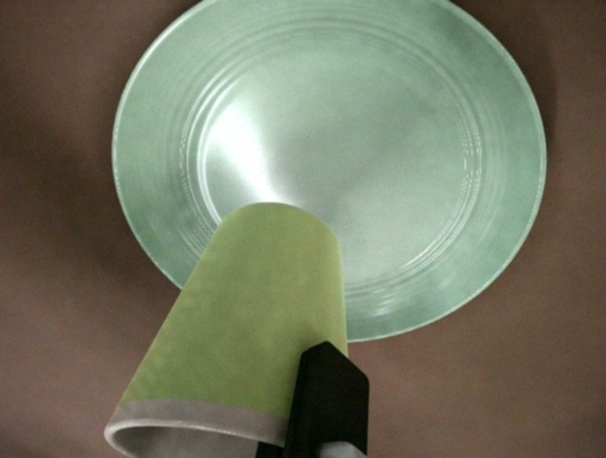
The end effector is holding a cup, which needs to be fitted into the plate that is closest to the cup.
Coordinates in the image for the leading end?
(279, 244)

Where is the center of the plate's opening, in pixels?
(318, 215)

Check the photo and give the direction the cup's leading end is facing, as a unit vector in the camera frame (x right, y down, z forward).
[0.13, -0.73, 0.67]

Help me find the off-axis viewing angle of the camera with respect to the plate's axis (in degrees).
36

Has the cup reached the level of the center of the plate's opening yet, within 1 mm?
no

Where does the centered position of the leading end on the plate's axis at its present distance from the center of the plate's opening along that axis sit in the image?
(316, 237)

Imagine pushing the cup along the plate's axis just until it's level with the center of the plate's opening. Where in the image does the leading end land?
(284, 222)

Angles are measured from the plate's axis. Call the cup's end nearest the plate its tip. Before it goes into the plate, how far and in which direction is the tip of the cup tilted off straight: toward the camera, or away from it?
10° toward the camera

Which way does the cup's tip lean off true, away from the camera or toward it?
Toward

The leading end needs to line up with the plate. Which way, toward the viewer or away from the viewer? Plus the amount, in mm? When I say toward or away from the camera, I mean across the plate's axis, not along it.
7.4 mm toward

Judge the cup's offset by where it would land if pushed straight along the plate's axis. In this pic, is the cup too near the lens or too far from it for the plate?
Too far

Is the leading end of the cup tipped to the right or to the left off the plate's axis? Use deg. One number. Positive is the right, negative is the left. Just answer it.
1

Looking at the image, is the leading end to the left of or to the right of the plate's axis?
left

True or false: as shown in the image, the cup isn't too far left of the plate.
False
